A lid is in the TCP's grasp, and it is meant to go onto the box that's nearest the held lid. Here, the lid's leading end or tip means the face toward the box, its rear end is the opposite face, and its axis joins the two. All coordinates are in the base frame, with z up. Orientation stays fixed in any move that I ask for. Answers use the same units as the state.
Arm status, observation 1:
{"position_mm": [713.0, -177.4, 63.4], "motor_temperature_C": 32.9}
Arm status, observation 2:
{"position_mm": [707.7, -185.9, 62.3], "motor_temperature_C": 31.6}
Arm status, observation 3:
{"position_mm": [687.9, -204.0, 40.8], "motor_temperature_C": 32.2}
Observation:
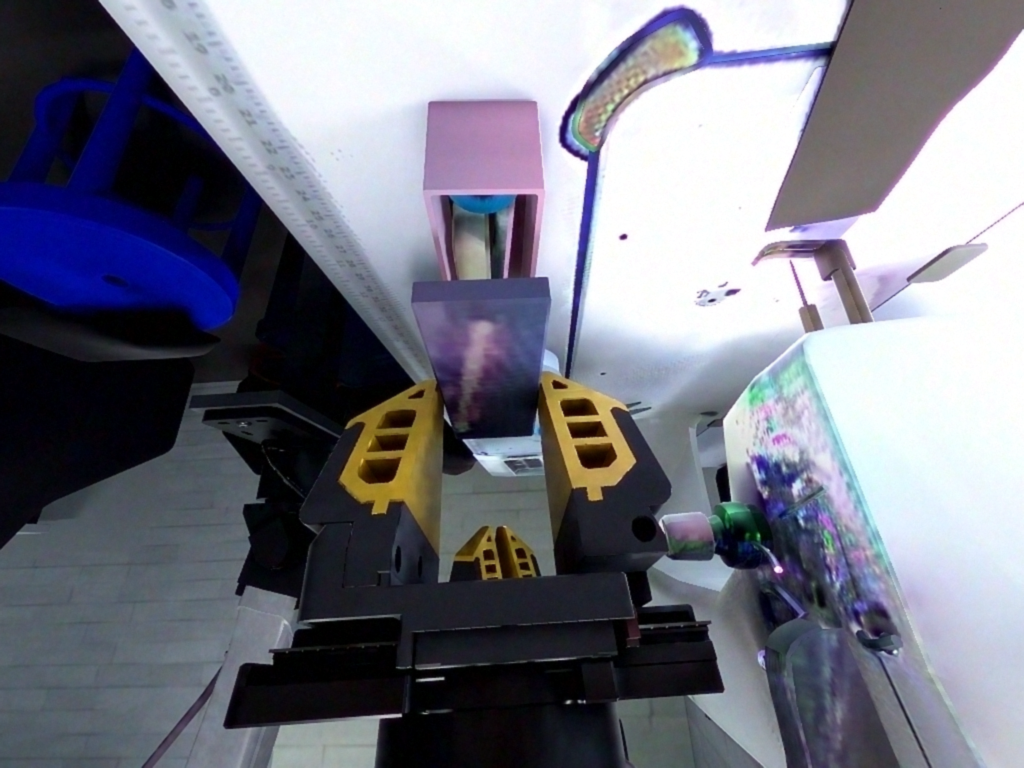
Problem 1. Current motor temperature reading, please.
32.2 C
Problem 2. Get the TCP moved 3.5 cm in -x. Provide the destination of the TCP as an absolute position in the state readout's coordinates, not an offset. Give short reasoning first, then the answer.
Now at [687.9, -204.0, 40.8]
Move by [-35.0, 0.0, 0.0]
x: 687.9 - 35.0 = 652.9
y: -204.0 + 0.0 = -204.0
z: 40.8 + 0.0 = 40.8
Final answer: [652.9, -204.0, 40.8]
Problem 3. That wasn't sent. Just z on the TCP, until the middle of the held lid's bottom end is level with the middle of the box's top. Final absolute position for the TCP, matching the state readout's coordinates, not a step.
[687.9, -204.0, 12.5]
